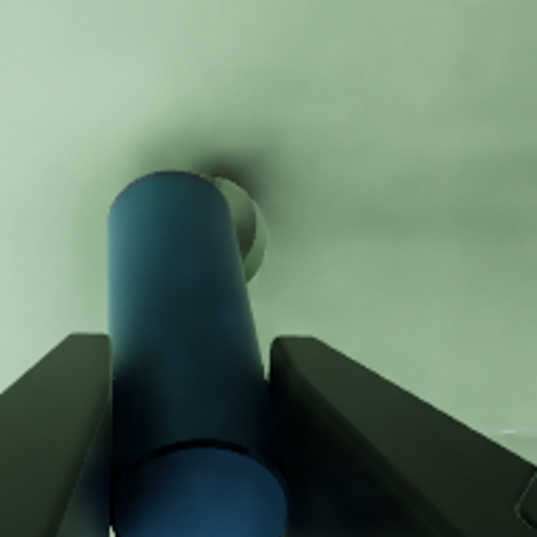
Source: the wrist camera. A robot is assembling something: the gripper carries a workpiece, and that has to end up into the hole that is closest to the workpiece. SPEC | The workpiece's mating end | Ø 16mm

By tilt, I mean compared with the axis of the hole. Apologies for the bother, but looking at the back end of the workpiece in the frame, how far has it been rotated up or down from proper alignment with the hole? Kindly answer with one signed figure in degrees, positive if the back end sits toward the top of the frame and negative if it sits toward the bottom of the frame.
-22°

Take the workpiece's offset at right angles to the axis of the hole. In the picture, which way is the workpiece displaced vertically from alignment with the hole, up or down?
Up

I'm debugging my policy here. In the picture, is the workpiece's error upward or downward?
Upward

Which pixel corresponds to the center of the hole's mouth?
[202, 238]

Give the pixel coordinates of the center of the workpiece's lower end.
[169, 223]

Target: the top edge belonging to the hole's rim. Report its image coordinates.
[203, 174]

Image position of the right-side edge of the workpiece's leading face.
[232, 222]

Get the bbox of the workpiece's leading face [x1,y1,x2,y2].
[106, 168, 232, 276]

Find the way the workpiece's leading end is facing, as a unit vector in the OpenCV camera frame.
[-0.02, -0.45, 0.89]

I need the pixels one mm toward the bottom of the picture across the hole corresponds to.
7.5

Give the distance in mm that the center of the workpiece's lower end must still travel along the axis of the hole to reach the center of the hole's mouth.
Can't tell exactly from nearly end-on: roughly 0 to 11 mm. A look from the side would help.

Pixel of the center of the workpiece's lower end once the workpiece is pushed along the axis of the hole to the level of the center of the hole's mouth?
[169, 218]

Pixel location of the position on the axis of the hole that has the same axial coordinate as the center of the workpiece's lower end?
[204, 244]
